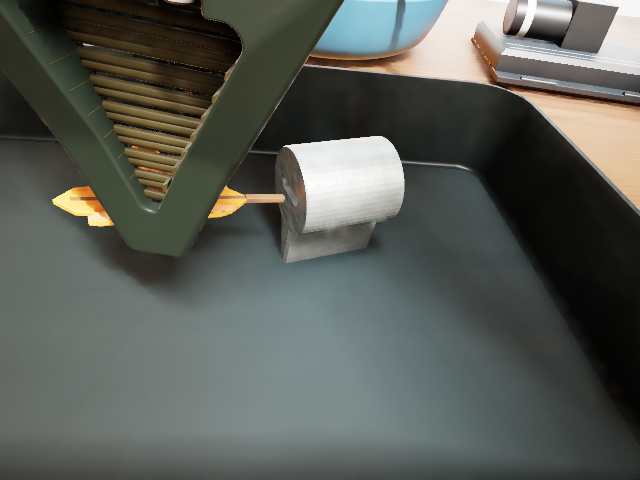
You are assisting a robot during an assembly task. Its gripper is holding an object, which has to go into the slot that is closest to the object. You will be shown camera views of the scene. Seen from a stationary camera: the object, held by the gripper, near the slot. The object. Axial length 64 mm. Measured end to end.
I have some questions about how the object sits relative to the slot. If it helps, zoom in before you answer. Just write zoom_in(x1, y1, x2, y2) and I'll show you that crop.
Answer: zoom_in(210, 130, 350, 270)
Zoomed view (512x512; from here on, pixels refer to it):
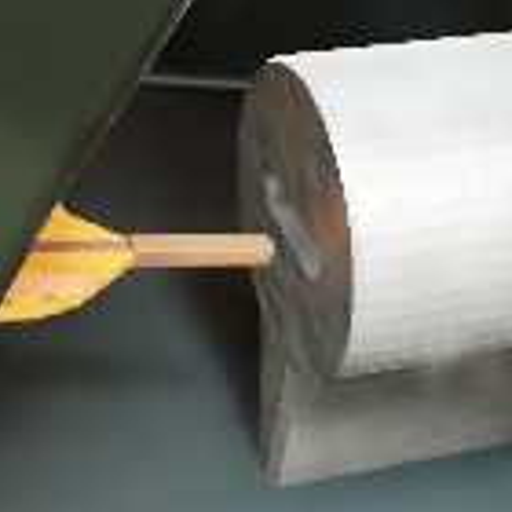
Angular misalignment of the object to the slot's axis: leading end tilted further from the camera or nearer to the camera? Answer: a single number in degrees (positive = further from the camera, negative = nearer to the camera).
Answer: 6
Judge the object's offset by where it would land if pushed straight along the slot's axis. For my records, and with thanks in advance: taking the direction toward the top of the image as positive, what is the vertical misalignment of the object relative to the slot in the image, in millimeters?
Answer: -1.7 mm
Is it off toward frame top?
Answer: No
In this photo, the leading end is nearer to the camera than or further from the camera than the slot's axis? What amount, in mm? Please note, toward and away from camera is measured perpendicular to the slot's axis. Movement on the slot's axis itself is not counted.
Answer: 1.7 mm nearer
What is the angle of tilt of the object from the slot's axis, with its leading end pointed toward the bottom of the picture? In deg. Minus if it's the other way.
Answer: 7
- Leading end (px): x=269, y=249
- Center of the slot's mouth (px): x=291, y=225
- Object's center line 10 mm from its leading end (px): x=161, y=250
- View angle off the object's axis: 66°
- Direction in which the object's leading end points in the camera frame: [0.88, -0.05, 0.48]
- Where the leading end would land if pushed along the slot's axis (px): x=300, y=244
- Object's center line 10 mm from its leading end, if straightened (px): x=158, y=265
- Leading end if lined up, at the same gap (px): x=260, y=230
